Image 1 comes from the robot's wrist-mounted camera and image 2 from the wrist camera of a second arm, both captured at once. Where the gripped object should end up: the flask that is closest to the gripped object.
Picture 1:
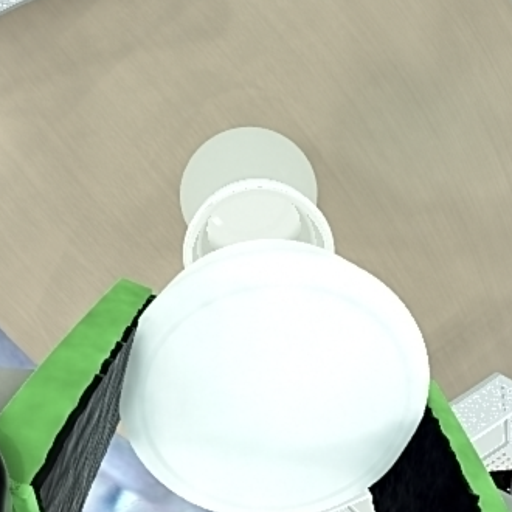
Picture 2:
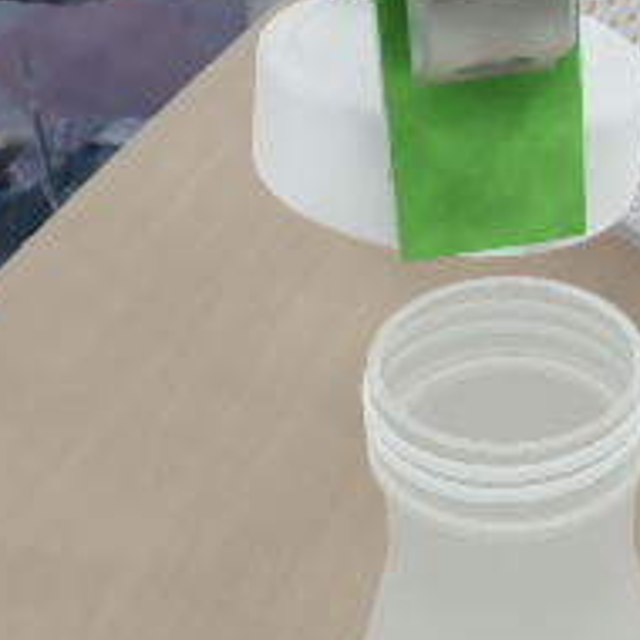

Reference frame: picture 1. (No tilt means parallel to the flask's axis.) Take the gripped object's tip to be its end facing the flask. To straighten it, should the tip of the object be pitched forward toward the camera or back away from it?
The tip should be pitched forward toward the camera.
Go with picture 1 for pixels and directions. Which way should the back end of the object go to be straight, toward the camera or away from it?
Away from the camera, by 9°.
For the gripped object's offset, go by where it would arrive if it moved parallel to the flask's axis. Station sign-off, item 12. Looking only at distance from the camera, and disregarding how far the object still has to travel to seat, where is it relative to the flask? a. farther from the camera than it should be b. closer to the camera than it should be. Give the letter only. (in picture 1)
a
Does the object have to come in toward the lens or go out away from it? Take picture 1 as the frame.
in
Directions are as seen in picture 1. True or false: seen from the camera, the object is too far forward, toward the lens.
False
